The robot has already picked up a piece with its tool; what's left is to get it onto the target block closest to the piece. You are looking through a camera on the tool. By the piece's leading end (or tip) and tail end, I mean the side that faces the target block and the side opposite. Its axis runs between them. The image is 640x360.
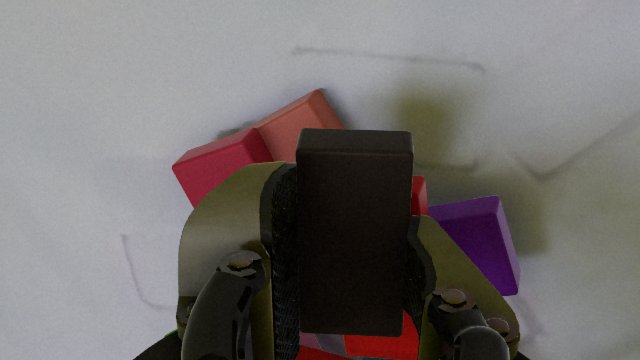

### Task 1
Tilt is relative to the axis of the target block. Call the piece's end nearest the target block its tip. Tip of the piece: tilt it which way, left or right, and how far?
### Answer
12.4° to the right

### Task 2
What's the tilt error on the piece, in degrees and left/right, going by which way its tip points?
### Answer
12.4° left

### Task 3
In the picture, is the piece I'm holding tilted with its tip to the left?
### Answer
Yes

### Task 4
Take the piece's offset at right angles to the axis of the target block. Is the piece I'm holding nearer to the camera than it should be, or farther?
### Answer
It's nearer than it should be.

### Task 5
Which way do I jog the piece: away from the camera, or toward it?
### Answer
away

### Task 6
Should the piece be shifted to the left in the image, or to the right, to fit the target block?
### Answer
It should be shifted to the right.

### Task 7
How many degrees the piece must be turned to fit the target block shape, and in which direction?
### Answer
9.1° counterclockwise

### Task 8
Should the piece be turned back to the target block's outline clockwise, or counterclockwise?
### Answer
counterclockwise
